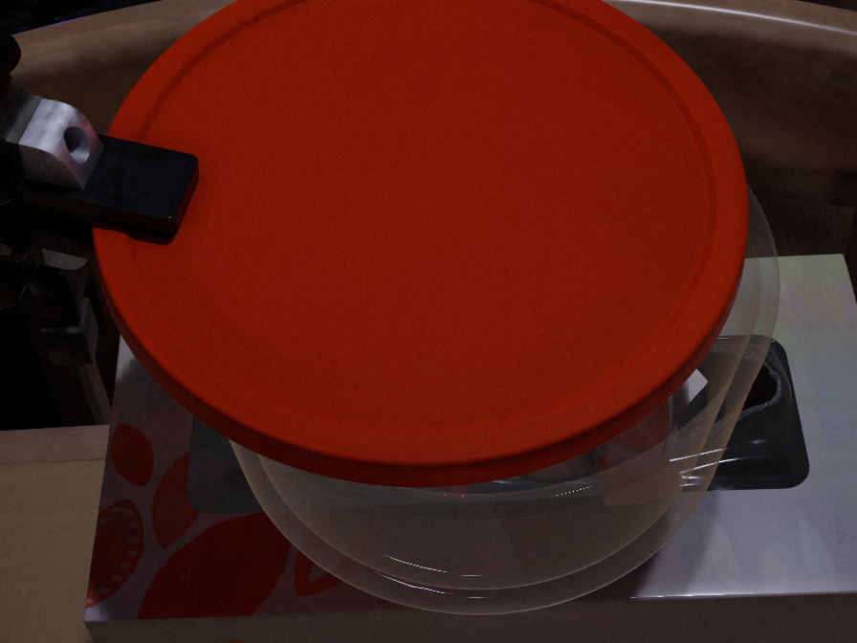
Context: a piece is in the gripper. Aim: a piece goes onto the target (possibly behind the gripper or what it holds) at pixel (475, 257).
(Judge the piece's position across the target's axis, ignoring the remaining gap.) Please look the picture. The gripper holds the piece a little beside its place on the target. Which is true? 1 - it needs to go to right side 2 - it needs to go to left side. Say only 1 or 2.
1
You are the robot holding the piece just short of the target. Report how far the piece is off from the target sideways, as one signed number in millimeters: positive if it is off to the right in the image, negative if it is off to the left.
-14 mm
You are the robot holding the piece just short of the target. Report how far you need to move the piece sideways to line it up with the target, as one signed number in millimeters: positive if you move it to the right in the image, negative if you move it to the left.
+14 mm
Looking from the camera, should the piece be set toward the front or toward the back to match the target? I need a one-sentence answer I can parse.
It should be set toward the front.
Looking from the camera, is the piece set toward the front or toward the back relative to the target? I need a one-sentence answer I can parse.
It is set toward the back.
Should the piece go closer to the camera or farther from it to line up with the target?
Closer
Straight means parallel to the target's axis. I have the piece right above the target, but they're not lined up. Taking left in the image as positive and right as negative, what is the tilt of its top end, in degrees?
-2°
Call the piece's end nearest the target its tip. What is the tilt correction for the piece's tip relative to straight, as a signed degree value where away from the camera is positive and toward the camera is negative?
-5°
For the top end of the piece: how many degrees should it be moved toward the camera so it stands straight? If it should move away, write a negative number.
-5°
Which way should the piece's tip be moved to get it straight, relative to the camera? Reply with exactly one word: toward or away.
toward
